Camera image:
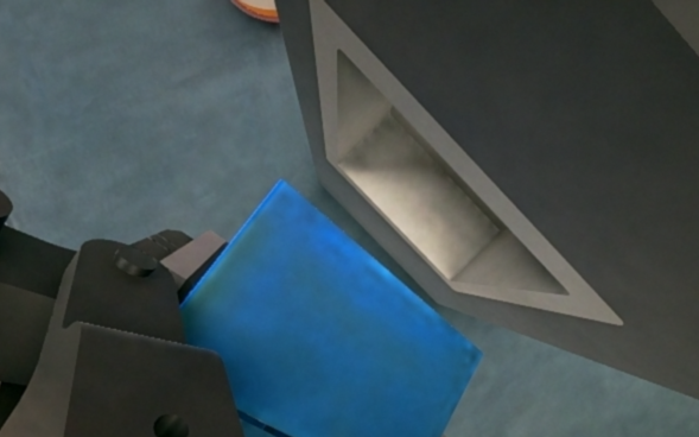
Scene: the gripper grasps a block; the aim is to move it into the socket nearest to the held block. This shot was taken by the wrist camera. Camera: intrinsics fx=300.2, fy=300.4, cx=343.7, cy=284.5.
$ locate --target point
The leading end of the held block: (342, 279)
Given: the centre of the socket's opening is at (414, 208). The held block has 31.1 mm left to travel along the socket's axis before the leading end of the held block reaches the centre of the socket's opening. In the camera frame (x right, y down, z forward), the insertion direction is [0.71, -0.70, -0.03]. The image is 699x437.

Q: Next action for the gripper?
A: Tilt the block's back end 11° up in the image and 15° farther from the camera, pivoting on its leading end. Roll it 16° counterclockwise, as seen from its back end. Then slide it straight in.

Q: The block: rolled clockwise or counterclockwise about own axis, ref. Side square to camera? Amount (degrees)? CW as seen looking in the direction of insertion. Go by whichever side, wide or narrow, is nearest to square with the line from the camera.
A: Clockwise, 20°

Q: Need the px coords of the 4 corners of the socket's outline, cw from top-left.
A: (337, 45), (572, 296), (449, 280), (337, 165)

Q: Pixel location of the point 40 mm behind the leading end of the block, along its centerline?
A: (264, 396)

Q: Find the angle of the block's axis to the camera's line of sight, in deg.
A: 77°

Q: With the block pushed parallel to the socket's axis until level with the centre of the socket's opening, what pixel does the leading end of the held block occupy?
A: (415, 207)

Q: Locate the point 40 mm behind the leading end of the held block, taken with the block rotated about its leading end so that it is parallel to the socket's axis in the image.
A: (251, 370)

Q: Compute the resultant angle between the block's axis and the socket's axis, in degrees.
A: 18°
